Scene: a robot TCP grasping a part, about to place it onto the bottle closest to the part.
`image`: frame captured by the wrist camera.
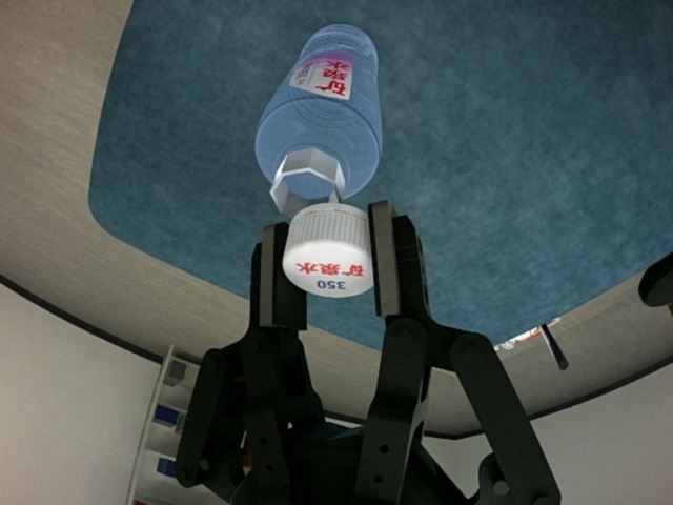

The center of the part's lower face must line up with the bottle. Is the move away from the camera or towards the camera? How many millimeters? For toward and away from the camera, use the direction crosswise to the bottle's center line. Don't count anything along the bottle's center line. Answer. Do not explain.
Towards, 4 mm

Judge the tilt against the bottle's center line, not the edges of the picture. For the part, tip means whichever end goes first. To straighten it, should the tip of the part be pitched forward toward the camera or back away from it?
The tip should be pitched back away from the camera.
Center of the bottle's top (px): (305, 197)
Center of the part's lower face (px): (335, 235)
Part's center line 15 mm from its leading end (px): (330, 269)
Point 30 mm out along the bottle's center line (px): (292, 259)
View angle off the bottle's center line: 41 deg
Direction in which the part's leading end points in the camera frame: [0.10, -0.79, 0.60]
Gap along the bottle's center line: 13 mm
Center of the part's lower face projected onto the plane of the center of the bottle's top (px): (338, 211)
